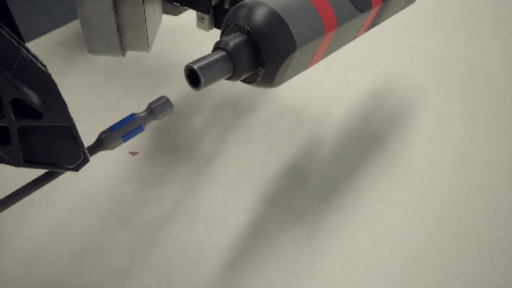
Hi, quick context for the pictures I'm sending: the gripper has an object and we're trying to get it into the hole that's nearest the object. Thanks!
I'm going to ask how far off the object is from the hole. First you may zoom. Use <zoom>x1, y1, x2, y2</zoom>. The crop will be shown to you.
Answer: <zoom>80, 30, 220, 170</zoom>
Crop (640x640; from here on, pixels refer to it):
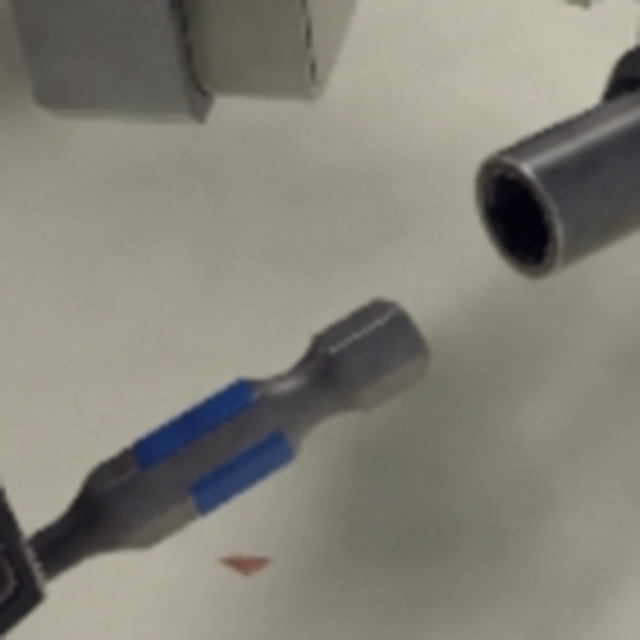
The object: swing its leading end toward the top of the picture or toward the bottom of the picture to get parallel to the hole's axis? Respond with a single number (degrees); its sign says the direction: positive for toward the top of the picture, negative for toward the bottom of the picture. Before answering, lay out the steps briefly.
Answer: Leading end at (413, 330)
20 mm back along its center line: (185, 469)
If it were straight, that would be at (188, 445)
The difference has a component of 22.7 px toward the bottom of the picture
At about 14.05 px/mm, that's 22.7 / 14.05 = 1.6 mm
Its tail end leans asin(1.6 / 20) = 5° that way, so its leading end points toward the top of the picture
Answer: -5
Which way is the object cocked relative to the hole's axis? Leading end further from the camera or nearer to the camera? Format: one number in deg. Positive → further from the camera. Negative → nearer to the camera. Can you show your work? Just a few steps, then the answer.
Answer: If it were straight, the object would be seen about 63° from end-on
It's seen about 81° from end-on
Its tail end leans 81 - 63 = 18° further from the camera, so its leading end points nearer to the camera
Answer: -18
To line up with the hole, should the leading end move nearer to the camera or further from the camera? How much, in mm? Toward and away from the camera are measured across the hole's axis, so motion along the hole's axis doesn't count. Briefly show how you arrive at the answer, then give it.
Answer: Leading end at (413, 330), hole at (516, 220)
Gap along the axis ≈ 7.6 mm
Pushed straight in, it lands at (489, 291)
Its miss has a component of 57.5 px further from the camera
Scale that way ≈ 6.64 px/mm
Offset = 57.5 / 6.64 = 8.7 mm
Answer: nearer, 8.7 mm
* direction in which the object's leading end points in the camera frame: [0.78, -0.55, 0.29]
